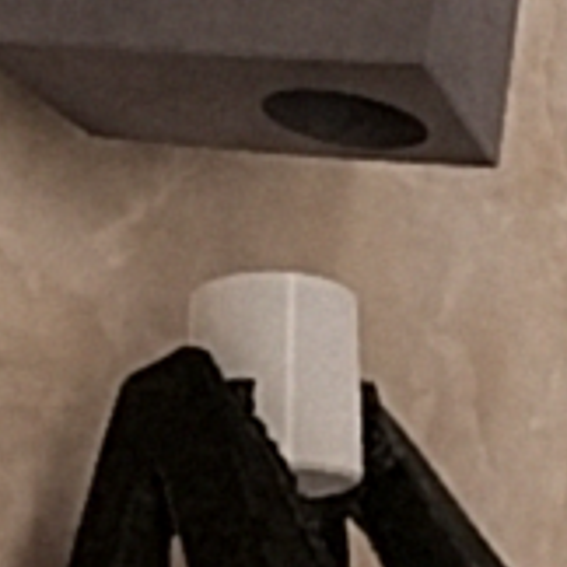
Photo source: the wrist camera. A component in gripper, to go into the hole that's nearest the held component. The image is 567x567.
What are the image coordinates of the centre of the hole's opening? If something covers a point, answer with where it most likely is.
x=344, y=121

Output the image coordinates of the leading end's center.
x=273, y=303

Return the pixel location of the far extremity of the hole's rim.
x=338, y=145

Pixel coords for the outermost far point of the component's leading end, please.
x=272, y=330

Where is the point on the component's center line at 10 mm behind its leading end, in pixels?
x=274, y=383

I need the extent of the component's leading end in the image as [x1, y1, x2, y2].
[191, 272, 356, 330]

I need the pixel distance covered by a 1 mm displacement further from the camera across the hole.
2.5

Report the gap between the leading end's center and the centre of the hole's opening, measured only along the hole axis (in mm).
23.5

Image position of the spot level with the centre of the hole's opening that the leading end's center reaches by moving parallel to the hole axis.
x=310, y=119

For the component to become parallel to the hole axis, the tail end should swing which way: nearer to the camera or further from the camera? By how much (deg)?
13 deg further

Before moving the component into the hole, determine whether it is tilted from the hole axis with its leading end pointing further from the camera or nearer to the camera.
Further

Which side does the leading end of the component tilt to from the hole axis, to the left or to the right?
Left

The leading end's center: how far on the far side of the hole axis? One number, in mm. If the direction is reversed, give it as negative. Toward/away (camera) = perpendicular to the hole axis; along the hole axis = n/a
1.8
